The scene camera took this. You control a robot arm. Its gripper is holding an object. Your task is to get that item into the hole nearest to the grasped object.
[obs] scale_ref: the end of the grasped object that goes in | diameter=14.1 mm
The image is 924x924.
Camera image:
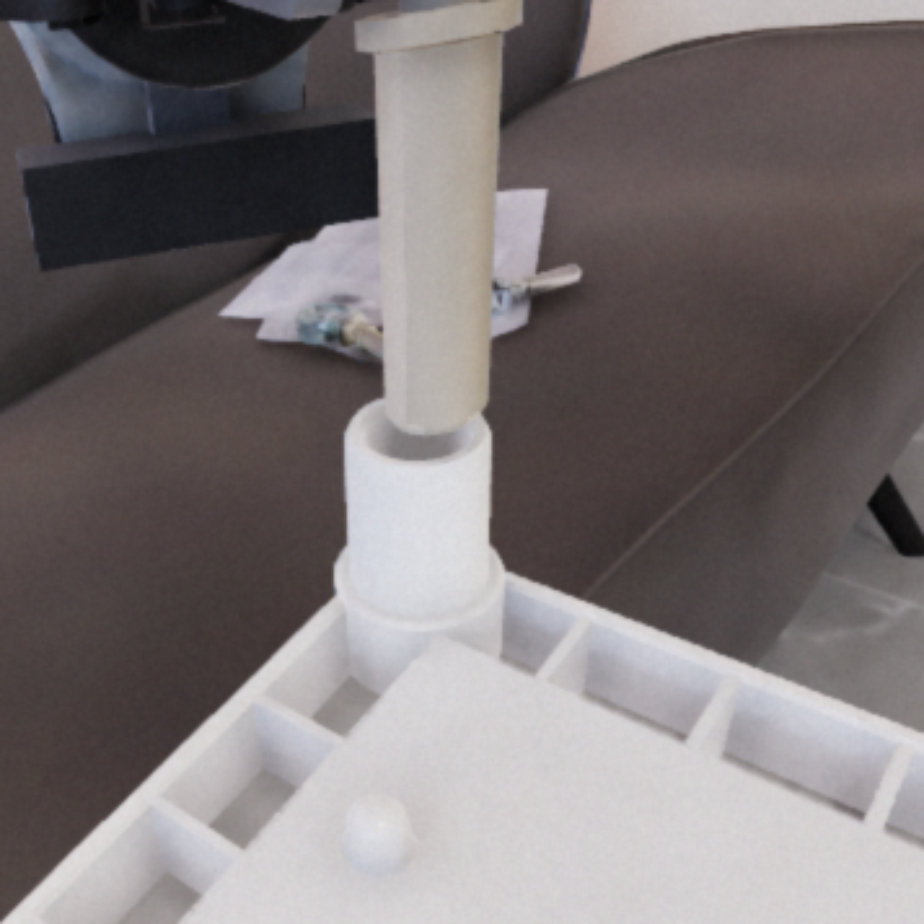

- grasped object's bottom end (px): (435, 420)

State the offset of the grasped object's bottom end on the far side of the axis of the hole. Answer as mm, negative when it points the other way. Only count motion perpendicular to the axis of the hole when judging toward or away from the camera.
-2.9

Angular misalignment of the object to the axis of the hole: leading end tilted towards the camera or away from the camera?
towards
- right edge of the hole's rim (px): (473, 426)

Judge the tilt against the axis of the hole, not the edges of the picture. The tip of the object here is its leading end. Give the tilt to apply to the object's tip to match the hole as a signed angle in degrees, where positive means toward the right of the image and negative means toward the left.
-2.0°
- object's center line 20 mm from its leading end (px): (430, 277)
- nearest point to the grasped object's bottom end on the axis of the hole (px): (416, 409)
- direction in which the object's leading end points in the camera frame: [0.13, 0.86, 0.49]
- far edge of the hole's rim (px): (417, 398)

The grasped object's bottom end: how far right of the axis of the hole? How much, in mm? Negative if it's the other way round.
2.6

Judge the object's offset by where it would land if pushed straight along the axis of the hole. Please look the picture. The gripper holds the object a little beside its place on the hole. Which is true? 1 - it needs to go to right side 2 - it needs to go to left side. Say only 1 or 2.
2
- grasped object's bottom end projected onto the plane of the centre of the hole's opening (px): (435, 439)
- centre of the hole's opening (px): (416, 427)
